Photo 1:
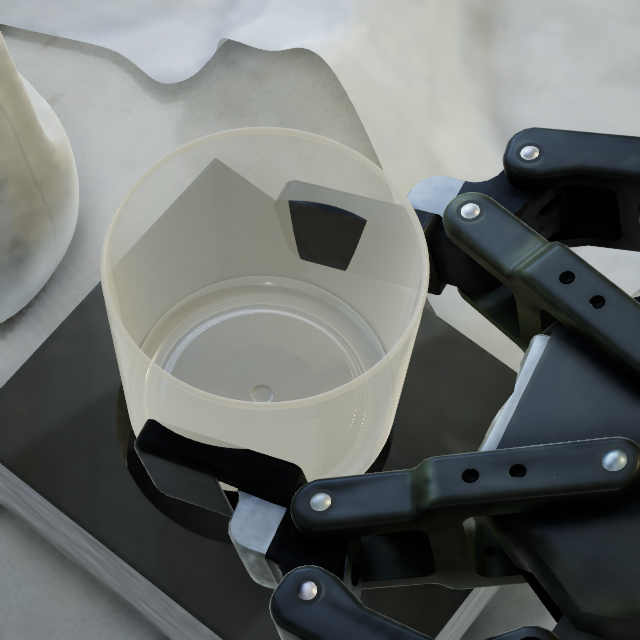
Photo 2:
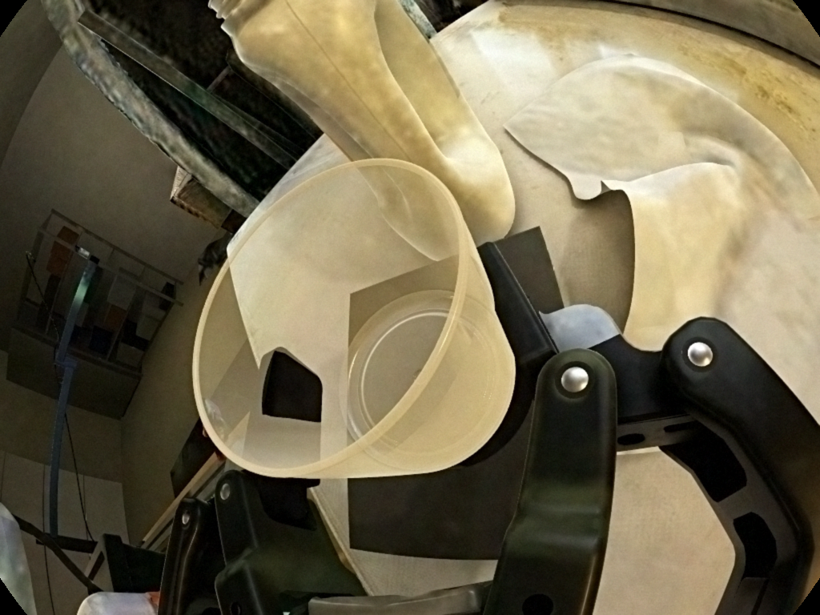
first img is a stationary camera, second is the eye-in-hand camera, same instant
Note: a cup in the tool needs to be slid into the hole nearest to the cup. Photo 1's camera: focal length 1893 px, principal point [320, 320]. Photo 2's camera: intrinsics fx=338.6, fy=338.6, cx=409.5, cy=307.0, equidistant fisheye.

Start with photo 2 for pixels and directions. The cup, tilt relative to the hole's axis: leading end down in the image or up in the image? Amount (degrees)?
down, 5°
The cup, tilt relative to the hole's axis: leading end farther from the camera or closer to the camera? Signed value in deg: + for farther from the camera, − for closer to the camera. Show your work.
If it were straight, the cup would be seen about 32° from end-on
It's seen about 28° from end-on
Its back end leans 32 - 28 = 4° closer to the camera, so its leading end points farther from the camera
Answer: 4
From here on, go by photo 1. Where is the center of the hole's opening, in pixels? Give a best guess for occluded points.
[256, 411]
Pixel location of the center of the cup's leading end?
[262, 398]
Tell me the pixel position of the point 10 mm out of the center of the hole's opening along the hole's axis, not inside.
[254, 395]
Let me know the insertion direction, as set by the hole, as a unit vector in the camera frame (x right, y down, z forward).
[-0.01, 0.40, 0.91]
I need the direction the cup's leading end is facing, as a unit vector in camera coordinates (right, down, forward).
[-0.04, 0.49, 0.87]
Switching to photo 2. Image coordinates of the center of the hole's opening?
[445, 378]
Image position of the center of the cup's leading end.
[422, 378]
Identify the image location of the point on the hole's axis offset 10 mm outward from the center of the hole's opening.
[433, 372]
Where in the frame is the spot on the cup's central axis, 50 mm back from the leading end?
[323, 311]
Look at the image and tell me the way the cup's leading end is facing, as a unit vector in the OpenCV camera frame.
[0.43, 0.43, 0.79]
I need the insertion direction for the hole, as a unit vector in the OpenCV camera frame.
[0.51, 0.38, 0.77]
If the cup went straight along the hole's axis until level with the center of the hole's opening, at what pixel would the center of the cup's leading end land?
[443, 387]
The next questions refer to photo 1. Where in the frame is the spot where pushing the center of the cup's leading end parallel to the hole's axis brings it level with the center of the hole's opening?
[263, 422]
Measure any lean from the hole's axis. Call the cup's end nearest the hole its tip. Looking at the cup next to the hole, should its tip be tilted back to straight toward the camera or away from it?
Its tip should be tilted back away from the camera.
